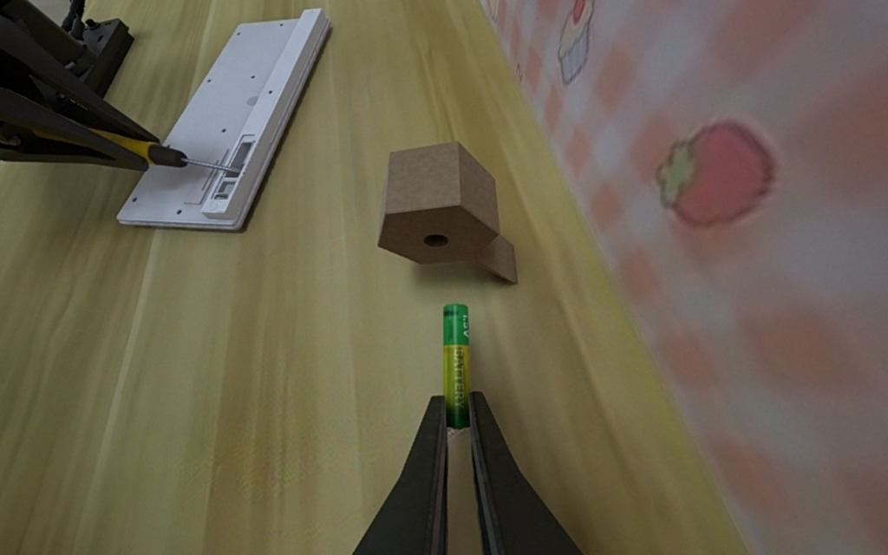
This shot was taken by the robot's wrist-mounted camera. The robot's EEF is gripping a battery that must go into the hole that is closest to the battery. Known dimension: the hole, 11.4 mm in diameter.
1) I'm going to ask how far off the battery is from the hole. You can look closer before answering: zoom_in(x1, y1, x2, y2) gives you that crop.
zoom_in(310, 160, 570, 420)
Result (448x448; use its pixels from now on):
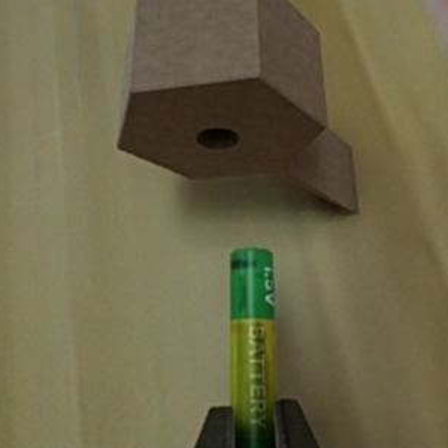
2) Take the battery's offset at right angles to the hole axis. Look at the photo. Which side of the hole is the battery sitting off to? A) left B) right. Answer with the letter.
B
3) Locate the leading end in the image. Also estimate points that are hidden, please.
(251, 252)
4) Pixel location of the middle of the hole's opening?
(217, 139)
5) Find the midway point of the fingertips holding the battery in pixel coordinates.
(253, 420)
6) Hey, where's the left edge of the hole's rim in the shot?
(196, 139)
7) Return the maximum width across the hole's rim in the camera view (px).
44 px
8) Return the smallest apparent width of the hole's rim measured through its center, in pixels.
21 px
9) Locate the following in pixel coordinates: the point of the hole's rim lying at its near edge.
(217, 127)
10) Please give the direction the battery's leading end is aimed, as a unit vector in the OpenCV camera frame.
[0.00, -0.94, 0.34]
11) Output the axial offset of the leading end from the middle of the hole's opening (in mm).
29.8 mm
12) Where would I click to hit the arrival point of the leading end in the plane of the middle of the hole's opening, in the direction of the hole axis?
(248, 141)
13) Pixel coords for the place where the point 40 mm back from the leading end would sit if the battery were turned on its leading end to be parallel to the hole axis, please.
(255, 439)
